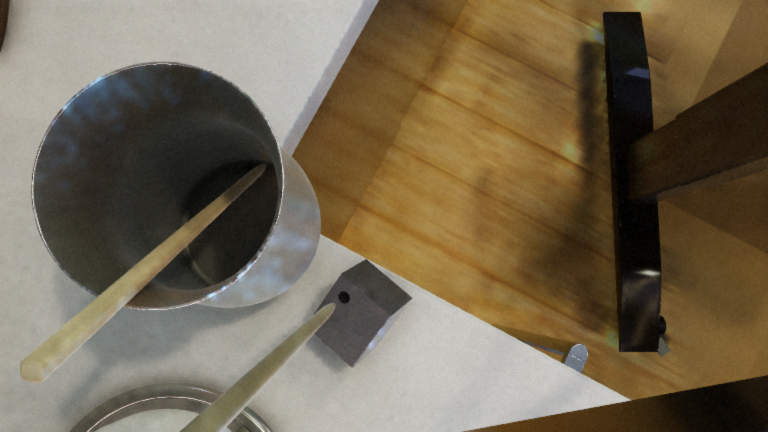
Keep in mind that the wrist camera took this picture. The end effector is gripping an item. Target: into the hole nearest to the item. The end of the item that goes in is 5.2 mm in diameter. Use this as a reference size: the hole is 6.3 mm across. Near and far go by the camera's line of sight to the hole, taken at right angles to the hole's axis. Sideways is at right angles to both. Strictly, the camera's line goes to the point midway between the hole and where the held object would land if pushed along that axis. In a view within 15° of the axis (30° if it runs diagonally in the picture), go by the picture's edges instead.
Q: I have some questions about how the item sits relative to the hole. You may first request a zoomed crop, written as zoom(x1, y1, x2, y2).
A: zoom(280, 240, 380, 340)
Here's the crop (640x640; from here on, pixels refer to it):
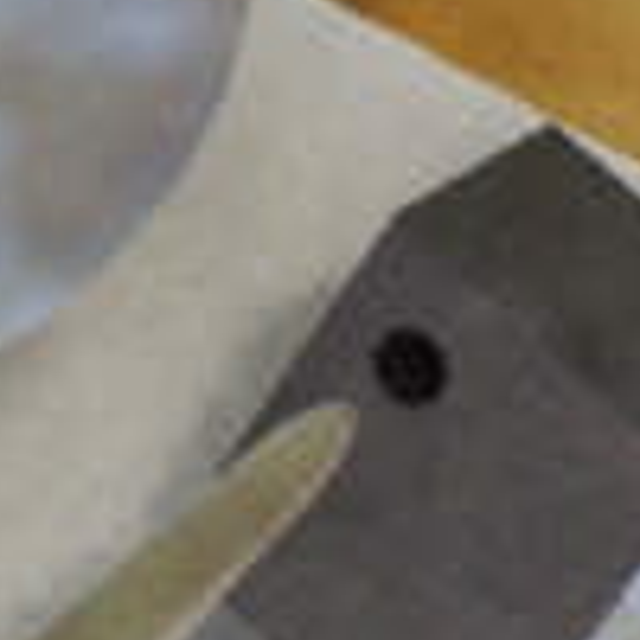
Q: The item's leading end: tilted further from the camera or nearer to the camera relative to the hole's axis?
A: further
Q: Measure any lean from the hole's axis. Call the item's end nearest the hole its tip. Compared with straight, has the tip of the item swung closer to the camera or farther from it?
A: farther
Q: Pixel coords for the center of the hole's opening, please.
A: [410, 367]
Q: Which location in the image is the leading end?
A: [339, 417]
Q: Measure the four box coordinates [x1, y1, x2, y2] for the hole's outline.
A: [373, 328, 447, 407]
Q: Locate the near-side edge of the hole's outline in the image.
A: [439, 348]
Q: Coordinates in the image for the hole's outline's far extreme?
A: [380, 387]
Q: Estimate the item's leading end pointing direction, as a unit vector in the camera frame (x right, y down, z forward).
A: [0.09, -0.03, 1.00]
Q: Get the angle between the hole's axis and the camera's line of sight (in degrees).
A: 33°
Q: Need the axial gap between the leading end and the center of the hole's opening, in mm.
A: 12.4 mm
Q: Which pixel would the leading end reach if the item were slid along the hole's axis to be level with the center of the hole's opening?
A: [415, 368]
